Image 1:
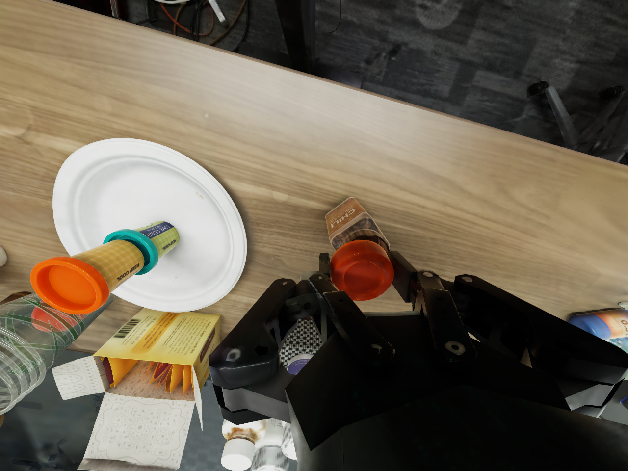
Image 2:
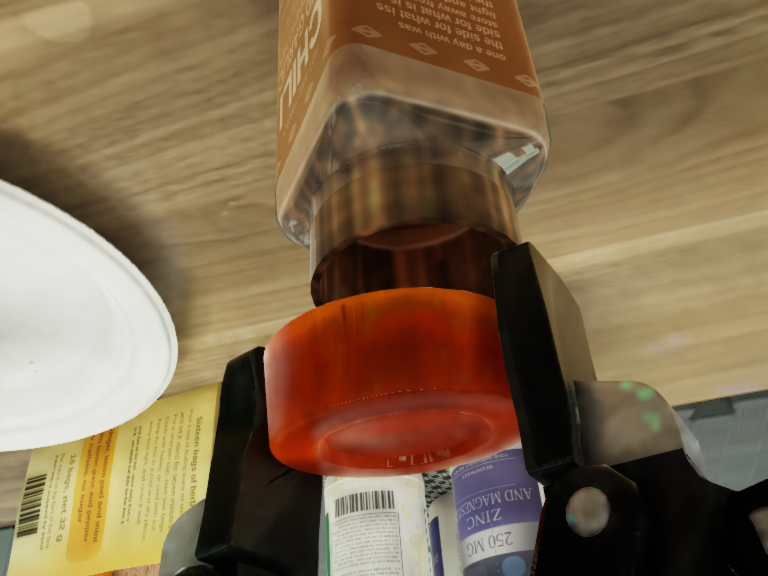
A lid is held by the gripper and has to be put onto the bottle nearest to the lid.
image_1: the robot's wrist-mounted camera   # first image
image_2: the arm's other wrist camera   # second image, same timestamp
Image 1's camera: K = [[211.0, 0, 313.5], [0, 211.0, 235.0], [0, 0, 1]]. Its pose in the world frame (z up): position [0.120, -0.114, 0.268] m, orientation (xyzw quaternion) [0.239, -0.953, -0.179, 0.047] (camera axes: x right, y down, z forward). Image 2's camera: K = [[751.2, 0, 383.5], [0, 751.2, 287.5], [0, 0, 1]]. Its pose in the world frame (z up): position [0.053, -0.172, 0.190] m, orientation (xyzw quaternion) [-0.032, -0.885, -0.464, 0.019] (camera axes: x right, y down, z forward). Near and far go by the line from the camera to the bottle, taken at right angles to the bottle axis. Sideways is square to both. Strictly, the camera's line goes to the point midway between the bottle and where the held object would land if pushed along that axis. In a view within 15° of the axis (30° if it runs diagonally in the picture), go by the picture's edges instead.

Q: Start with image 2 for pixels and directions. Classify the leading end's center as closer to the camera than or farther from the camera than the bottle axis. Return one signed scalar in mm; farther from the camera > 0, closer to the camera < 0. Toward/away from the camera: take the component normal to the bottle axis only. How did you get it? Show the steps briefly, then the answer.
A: Image 2: leading end at [394, 350], bottle at [419, 287]
Image 1: leading end at [358, 264], bottle at [366, 256]
Let g be the gap along the axis, d the offset away from image 2's camera, and s the offset to the right in image 2
s ≈ -5.3 mm
In image 2 it looks 10.2 mm out along the axis: 0.82 g + 0.57 d + 0.01 s = 10.2
In image 1 it looks -8.1 mm across the axis (right is positive): -0.82 d + 0.57 s = -8.1
Solving: g = 8.2 mm, d = 6.2 mm
Answer: 6.2

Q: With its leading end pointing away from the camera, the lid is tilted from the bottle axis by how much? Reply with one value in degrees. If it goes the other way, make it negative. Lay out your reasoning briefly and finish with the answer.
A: Leading end at [394, 350]
10 mm back along its center line: [401, 405]
If it were straight, that would be at [398, 403]
The difference has a component of 2.8 px farther from the camera
At about 2.69 px/mm, that's 2.8 / 2.69 = 1.0 mm
Its back end leans asin(1.0 / 10) = 6° that way, so its leading end points closer to the camera
Answer: -6

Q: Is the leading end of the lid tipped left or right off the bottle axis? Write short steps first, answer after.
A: Leading end at [394, 350]
10 mm back along its center line: [401, 405]
If it were straight, that would be at [398, 403]
The difference has a component of 2.0 px right
At about 6.09 px/mm, that's 2.0 / 6.09 = 0.3 mm
Its back end leans asin(0.3 / 10) = 2° that way, so its leading end points left
Answer: left

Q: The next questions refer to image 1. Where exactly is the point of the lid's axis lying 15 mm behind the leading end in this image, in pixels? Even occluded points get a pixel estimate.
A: [362, 277]

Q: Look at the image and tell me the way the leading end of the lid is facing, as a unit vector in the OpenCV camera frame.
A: [0.01, -0.46, 0.89]

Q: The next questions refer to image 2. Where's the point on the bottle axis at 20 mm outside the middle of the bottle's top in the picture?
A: [431, 393]

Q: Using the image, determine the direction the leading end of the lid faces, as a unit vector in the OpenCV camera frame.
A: [-0.10, -0.87, 0.48]

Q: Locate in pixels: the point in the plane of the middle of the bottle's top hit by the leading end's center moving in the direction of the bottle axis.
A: [391, 310]

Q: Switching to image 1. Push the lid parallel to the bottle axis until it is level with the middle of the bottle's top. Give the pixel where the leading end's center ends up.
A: [356, 259]

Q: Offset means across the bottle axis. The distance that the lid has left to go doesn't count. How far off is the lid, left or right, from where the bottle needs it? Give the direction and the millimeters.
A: 8.1 mm left

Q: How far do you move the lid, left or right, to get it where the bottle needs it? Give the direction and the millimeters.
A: 8.1 mm right
